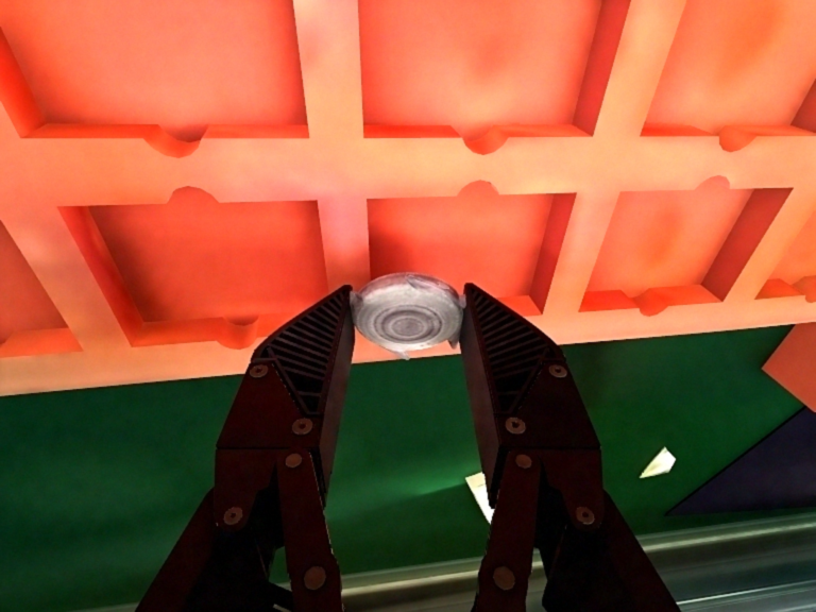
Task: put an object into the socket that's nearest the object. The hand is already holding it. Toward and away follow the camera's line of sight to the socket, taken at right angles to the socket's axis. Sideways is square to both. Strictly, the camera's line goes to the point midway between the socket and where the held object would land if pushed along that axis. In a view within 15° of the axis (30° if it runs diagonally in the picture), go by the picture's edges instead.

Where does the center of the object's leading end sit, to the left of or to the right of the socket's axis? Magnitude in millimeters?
left, 28.0 mm

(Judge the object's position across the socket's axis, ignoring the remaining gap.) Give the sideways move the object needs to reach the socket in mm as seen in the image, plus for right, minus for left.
+28.0 mm

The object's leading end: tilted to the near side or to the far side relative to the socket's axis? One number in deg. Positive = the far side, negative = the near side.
-11

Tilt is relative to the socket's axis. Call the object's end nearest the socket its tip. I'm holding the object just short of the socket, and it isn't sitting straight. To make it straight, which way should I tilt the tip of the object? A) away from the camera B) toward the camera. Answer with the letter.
A

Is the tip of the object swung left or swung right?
It's swung right.

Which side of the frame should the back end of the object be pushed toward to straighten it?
Right
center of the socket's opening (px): (466, 264)
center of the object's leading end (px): (407, 305)
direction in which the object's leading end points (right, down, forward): [0.00, -0.79, 0.61]
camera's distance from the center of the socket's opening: 18.2 cm
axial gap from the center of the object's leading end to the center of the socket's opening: 14.1 mm
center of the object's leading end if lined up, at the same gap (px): (476, 283)
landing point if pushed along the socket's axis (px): (401, 285)
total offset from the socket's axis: 28.2 mm
